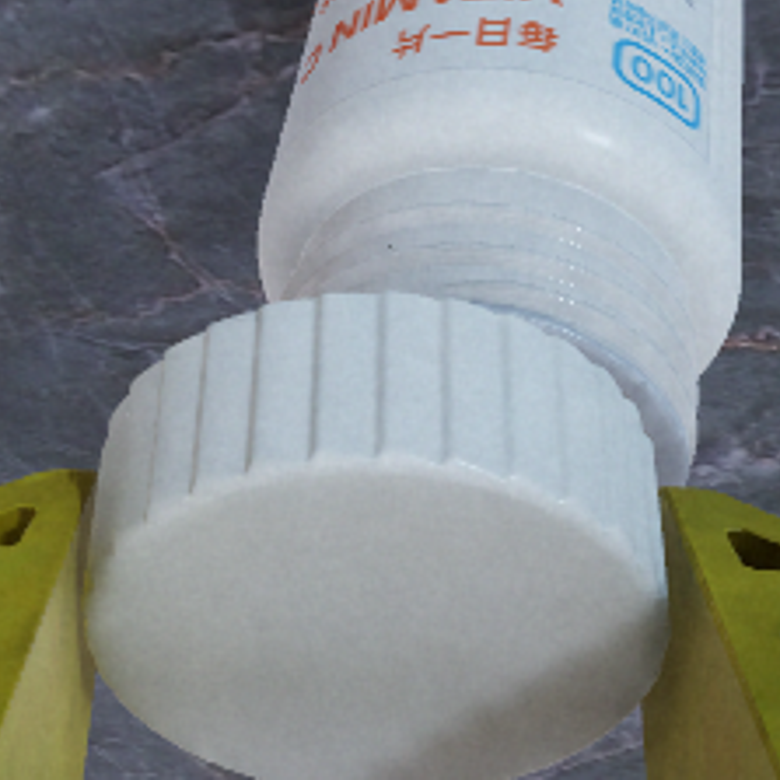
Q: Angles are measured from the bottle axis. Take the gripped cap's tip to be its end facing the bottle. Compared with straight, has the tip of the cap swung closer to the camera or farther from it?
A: farther
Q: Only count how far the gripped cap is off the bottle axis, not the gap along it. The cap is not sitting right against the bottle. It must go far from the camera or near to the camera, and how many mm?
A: Far from the camera, by 9.3 mm.
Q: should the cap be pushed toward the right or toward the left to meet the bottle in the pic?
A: toward the right
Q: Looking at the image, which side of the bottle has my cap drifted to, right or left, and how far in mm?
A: Left, 6.9 mm
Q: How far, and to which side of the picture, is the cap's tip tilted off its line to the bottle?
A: 7° to the left
